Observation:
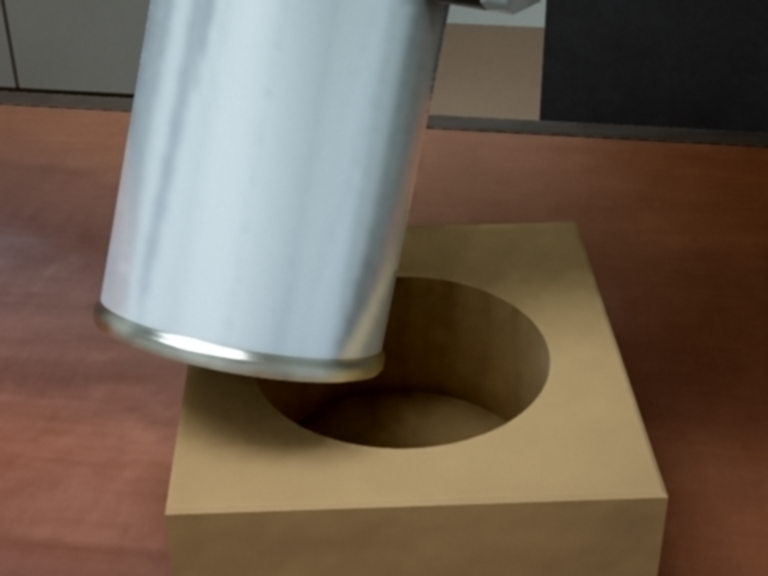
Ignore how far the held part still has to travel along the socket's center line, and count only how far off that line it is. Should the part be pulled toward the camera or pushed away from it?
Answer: pushed
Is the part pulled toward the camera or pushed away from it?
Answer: pulled
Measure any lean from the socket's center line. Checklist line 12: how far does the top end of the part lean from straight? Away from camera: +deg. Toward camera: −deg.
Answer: 24°
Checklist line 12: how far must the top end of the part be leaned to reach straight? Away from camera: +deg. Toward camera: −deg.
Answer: -24°
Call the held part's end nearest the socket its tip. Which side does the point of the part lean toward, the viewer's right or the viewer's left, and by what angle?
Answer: The viewer's left, 13°
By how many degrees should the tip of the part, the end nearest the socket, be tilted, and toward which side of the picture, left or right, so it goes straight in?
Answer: 13° to the right
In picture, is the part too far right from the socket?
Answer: No
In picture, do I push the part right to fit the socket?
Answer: Yes
